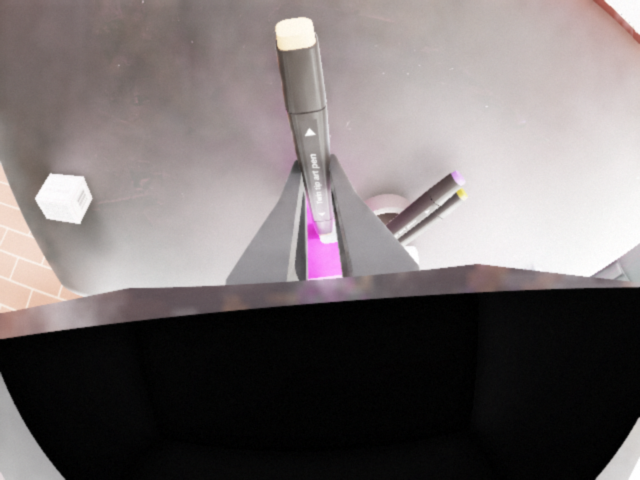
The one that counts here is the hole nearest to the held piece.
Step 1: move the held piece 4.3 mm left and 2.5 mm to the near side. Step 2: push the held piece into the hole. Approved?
Not yet. That move goes the wrong way. Swing the held piece's back end 3° left and 15° to the far side, pivoting on its leading end. Move the held piece 4.3 mm right and 2.5 mm to the near side. Then slide it straight in.
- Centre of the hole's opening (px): (331, 232)
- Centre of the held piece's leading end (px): (324, 228)
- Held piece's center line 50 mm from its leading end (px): (319, 194)
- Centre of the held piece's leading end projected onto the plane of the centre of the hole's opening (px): (324, 230)
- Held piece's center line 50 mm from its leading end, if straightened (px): (310, 178)
